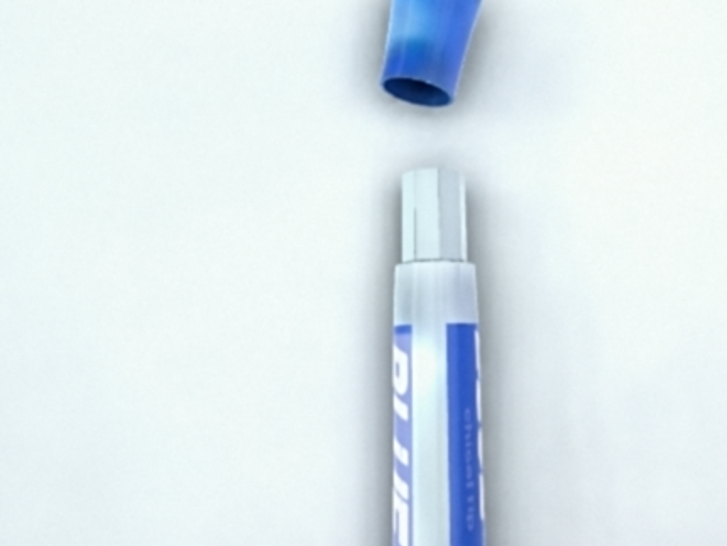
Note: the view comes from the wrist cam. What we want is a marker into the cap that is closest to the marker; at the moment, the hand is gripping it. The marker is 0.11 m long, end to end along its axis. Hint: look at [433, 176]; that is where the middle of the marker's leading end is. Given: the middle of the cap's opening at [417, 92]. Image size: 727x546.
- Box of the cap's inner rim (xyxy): [383, 77, 450, 106]

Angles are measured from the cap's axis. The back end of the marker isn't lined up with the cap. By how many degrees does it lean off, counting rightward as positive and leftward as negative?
+12°

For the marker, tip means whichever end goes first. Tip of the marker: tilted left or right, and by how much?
Left by 12°
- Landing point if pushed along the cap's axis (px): [448, 102]
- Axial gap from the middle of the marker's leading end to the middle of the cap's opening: 16.3 mm
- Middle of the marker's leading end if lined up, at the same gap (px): [400, 166]
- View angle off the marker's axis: 75°
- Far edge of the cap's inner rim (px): [415, 103]

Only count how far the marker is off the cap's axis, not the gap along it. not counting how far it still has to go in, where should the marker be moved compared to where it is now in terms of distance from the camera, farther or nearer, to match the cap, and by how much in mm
nearer, 1.7 mm

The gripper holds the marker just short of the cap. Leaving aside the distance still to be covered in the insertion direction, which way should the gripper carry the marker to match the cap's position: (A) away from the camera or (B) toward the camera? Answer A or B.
B
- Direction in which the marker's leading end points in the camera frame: [-0.03, -0.99, 0.16]
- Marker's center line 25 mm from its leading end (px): [435, 296]
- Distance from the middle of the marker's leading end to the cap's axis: 7.2 mm
